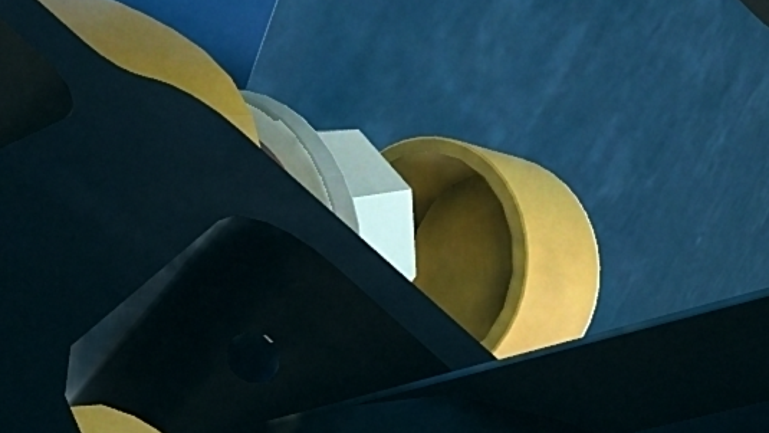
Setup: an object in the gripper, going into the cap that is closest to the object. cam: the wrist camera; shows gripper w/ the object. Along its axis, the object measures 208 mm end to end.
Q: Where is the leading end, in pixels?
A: x=330, y=230
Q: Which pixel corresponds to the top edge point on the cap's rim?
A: x=434, y=151
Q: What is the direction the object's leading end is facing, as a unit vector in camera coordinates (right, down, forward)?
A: [0.63, 0.01, 0.77]
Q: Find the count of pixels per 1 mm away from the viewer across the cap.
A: 6.9
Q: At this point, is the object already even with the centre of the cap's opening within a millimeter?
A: No
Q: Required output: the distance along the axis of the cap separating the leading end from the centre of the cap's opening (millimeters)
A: 13.1 mm
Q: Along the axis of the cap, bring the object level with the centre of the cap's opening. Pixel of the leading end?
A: x=396, y=241
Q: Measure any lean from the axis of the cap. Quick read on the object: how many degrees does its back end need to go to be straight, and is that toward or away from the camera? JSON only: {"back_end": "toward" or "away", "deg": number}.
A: {"back_end": "away", "deg": 3.3}
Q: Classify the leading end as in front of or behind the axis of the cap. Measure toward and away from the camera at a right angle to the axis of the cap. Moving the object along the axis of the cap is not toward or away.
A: Behind
